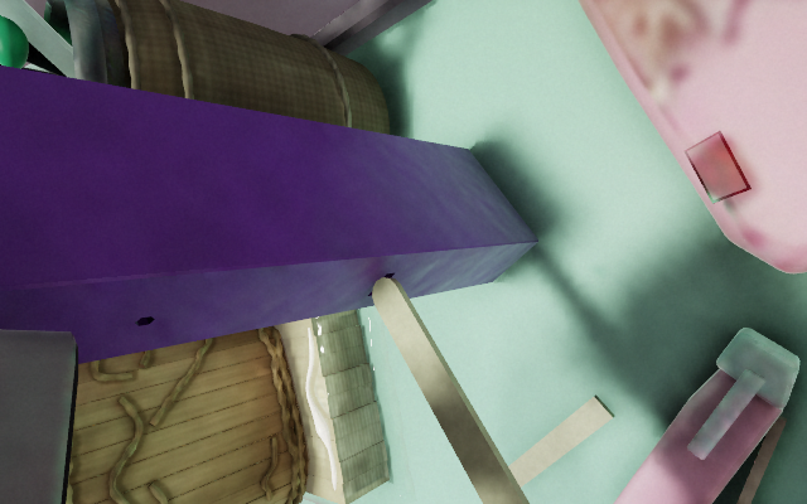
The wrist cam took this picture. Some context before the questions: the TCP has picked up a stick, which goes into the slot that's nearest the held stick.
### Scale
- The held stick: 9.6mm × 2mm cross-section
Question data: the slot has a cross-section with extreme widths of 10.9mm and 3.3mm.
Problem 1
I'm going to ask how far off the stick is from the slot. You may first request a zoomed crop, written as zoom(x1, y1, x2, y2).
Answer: zoom(270, 220, 480, 430)
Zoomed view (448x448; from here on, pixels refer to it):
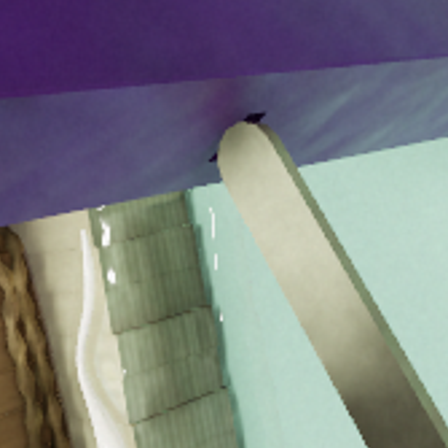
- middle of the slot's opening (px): (236, 137)
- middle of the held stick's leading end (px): (233, 128)
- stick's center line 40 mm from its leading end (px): (401, 427)
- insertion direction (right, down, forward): [-0.47, -0.79, 0.40]
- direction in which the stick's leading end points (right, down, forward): [-0.48, -0.78, 0.40]
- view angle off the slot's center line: 69°
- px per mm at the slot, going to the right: 7.6
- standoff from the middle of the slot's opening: 1 mm
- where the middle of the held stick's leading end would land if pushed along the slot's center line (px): (230, 124)
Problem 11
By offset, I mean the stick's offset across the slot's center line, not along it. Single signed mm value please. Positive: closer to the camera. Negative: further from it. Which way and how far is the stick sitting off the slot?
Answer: 5
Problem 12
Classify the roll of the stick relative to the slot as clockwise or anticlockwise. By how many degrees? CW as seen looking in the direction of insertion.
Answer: clockwise, 5°
